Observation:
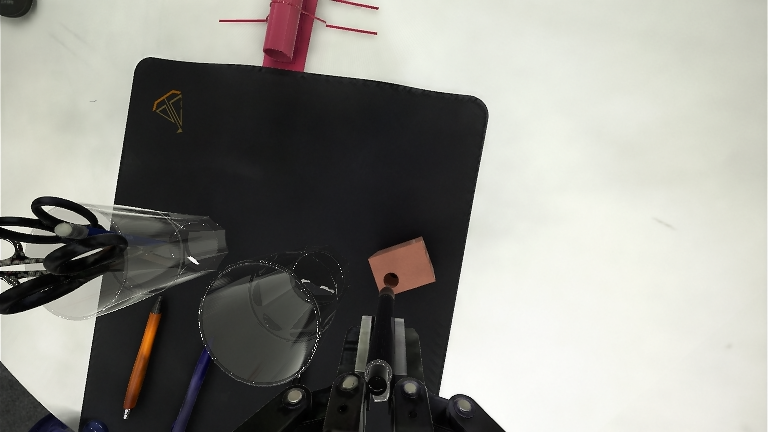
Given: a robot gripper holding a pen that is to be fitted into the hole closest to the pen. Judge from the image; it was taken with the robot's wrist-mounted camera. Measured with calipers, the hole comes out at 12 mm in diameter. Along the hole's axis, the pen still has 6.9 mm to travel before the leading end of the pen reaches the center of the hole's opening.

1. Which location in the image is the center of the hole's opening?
(391, 280)
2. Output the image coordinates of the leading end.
(387, 287)
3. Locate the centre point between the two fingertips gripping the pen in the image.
(383, 332)
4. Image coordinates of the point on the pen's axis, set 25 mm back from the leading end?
(386, 296)
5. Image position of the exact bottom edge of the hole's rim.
(391, 288)
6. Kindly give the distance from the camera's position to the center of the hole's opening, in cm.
24.7 cm
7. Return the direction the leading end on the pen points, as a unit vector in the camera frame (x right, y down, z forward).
[0.04, -0.02, 1.00]
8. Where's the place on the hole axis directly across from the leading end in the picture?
(390, 282)
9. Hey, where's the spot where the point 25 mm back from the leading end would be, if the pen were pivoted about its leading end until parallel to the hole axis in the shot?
(383, 295)
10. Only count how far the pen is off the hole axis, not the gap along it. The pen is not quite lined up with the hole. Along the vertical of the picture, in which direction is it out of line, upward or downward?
Downward
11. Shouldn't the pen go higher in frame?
Yes
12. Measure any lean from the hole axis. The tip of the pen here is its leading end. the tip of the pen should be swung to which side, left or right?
right
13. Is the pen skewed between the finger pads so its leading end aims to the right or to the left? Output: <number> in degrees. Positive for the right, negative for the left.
1
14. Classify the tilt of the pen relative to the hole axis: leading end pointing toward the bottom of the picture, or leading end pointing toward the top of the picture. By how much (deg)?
1° up
